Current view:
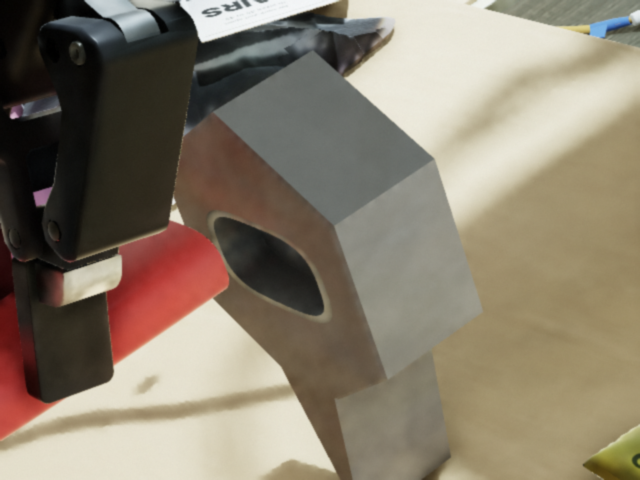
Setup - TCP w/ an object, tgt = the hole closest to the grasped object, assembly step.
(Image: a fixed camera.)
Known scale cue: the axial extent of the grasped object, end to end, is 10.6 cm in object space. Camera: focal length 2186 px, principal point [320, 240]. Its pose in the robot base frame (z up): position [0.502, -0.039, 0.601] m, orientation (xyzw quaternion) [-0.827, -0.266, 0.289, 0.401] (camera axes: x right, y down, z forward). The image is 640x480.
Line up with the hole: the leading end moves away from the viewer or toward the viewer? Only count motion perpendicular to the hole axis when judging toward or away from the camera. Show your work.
Leading end at [178, 248], hole at [267, 265]
Gap along the axis ≈ 20.7 mm
Pushed straight in, it lands at [239, 209]
Its miss has a component of 7.1 px toward the viewer
Scale that way ≈ 1.46 px/mm
Offset = 7.1 / 1.46 = 4.9 mm
So: away
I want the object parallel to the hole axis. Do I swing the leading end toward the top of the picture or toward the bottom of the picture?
down
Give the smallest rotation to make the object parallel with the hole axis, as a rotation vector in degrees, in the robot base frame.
[1, 0, -4]
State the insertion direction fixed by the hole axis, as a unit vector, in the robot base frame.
[0.13, 0.99, 0.00]
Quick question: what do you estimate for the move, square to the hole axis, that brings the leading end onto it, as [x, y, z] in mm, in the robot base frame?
[5.0, -0.7, -16.7]
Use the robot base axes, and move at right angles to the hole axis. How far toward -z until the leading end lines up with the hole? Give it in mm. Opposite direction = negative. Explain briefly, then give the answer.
Move toward the bottom of the picture ≈ 16.8 mm, along [0.54, -0.07, -0.84]
Move away from the viewer ≈ 4.9 mm, along [-0.83, 0.11, -0.55]
z: 16.8 × -0.84 + 4.9 × -0.55 = -16.8 mm
So: 16.8
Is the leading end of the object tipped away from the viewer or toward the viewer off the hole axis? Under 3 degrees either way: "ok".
away
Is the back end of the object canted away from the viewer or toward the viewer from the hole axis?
toward
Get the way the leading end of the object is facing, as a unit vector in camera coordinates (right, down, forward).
[0.71, -0.51, 0.48]
